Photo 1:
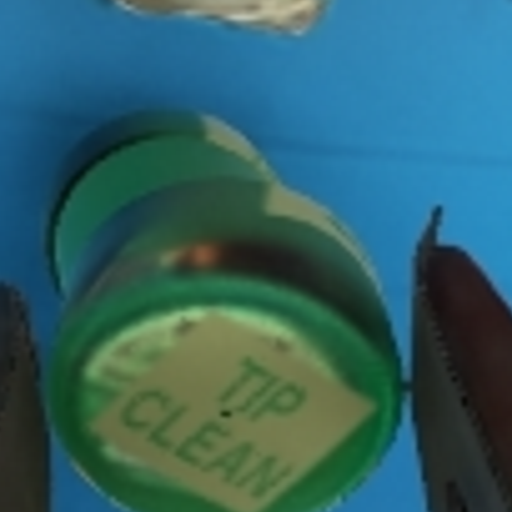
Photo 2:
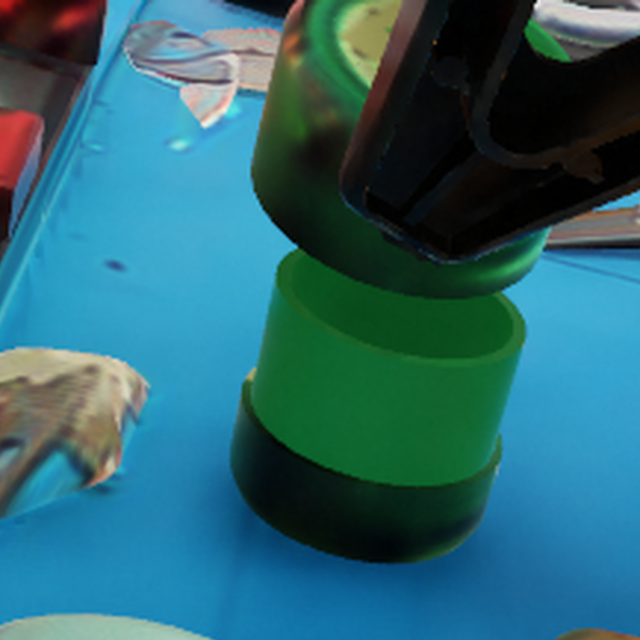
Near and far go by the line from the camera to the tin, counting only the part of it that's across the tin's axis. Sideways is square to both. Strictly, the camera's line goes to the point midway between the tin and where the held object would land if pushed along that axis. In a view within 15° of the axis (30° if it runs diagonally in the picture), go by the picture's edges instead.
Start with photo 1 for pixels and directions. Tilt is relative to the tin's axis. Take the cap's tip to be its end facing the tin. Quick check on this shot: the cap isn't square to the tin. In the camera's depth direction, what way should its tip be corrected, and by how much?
Toward the camera, 4°

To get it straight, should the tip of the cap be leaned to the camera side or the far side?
Lean it 4° to the camera side.

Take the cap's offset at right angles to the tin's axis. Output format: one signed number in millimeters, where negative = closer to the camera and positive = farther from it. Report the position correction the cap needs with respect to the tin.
2.2

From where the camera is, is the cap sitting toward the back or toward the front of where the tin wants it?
front

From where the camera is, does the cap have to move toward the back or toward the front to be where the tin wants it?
back

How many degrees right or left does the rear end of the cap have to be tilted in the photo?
11° right.

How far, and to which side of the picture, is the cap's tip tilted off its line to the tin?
11° to the right

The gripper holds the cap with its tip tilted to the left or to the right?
The tip is tilted to the right.

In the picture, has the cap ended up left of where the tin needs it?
No
